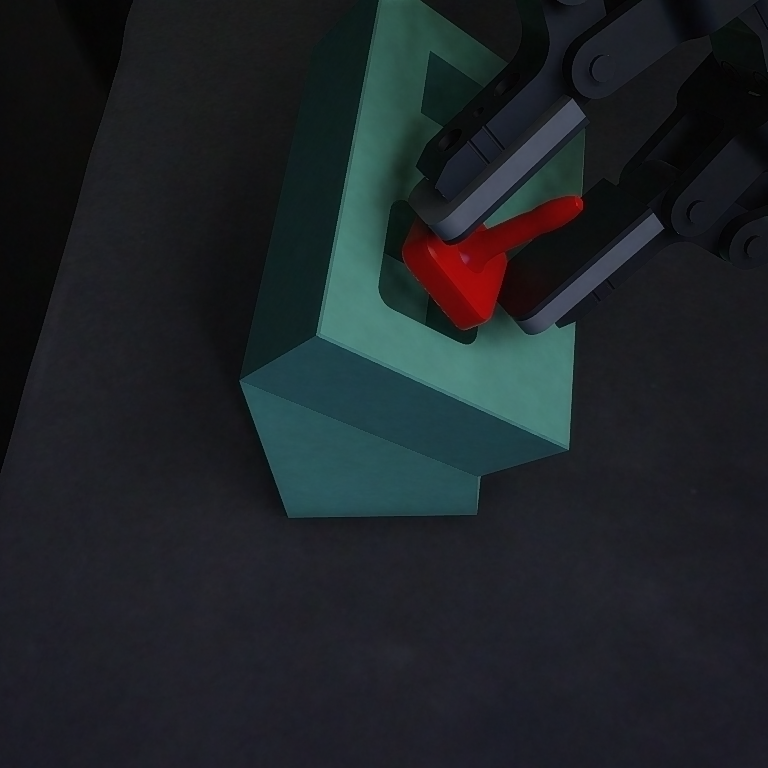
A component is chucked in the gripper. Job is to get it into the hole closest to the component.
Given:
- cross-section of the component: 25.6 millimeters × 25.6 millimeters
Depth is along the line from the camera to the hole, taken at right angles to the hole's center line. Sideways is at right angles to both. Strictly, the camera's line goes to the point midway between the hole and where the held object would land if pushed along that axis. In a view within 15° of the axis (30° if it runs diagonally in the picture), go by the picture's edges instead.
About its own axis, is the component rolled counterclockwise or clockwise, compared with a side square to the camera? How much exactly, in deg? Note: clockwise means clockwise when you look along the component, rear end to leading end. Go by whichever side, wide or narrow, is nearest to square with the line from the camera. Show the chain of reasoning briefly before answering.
Across its leading end, its midline runs from (410, 223) to (474, 302)
Square to the camera, that would run from (421, 213) to (465, 314)
So it's rolled about 27° counterclockwise
Answer: 27° counterclockwise
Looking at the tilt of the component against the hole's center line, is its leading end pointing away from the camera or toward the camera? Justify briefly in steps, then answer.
If it were straight, the component would be seen about 47° from end-on
It's seen about 58° from end-on
Its rear end leans 58 - 47 = 11° away from the camera, so its leading end points toward the camera
Answer: Toward
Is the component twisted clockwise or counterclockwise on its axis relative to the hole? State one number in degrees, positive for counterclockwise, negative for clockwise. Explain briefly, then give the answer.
Across its leading end, its midline runs from (410, 223) to (474, 302)
Matched to the hole, that would run from (407, 236) to (477, 289)
So it's rolled about 19° clockwise
Answer: -19
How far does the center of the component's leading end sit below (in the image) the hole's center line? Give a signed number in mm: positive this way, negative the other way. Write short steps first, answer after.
Leading end at (443, 264), hole at (434, 272)
Gap along the axis ≈ 4.4 mm
Pushed straight in, it lands at (431, 270)
Its miss has a component of 2.3 px up in the image
Scale that way ≈ 4.25 px/mm
Offset = 2.3 / 4.25 = 0.5 mm
Answer: -0.5
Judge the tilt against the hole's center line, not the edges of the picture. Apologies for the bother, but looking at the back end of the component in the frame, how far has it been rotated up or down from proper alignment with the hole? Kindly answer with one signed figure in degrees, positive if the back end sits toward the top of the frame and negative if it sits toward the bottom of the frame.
-5°
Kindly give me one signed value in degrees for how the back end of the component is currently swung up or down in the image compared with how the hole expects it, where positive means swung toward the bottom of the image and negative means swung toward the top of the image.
+5°
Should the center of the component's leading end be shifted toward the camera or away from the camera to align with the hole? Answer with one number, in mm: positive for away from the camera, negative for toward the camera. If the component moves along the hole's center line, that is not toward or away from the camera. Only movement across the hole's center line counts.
0.5
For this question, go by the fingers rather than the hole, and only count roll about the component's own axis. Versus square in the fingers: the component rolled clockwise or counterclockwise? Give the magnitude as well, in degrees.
7° clockwise
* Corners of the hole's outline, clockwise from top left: (392, 193), (486, 246), (475, 350), (375, 301)
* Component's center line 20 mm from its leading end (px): (515, 231)
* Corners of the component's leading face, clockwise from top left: (425, 191), (486, 269), (462, 338), (395, 257)
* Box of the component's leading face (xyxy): [395, 191, 486, 338]
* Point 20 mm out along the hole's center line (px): (491, 238)
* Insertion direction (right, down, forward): [-0.59, 0.27, 0.76]
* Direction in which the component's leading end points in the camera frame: [-0.74, 0.27, 0.61]
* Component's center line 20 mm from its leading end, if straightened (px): (503, 229)
